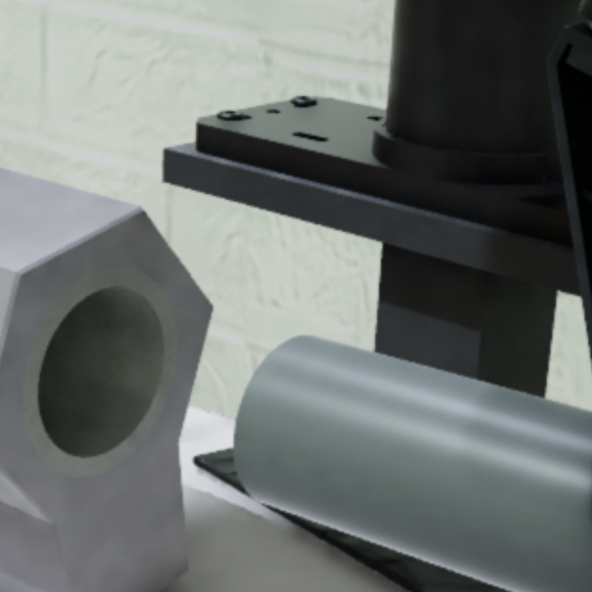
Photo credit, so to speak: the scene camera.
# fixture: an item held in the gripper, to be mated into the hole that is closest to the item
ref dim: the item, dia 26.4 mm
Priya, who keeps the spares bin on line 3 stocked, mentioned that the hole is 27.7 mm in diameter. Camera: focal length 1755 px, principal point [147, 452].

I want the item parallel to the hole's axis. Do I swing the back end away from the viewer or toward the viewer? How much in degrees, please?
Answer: toward, 1°

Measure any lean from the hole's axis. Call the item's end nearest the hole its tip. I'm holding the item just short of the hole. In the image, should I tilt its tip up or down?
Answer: Up

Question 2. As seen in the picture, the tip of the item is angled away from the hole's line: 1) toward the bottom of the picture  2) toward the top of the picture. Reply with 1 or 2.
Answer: 1

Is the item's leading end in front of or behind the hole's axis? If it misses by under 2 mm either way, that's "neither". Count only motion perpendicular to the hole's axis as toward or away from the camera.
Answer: behind

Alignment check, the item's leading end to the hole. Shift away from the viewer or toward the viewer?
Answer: toward

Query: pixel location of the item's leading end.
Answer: [288, 419]

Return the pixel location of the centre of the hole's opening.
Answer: [103, 373]

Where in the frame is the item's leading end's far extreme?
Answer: [333, 436]

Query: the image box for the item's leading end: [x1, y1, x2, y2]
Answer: [232, 334, 341, 503]

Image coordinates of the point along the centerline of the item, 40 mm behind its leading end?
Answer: [517, 491]

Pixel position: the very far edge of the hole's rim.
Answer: [156, 392]

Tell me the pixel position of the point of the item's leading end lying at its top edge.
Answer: [316, 336]

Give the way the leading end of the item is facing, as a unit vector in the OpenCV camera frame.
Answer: [-0.73, -0.26, 0.63]

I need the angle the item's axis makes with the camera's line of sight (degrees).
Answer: 55°

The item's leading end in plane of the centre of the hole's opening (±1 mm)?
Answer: no

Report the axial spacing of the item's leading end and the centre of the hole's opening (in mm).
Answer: 29.1 mm

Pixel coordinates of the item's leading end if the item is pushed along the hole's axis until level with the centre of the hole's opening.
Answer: [150, 370]
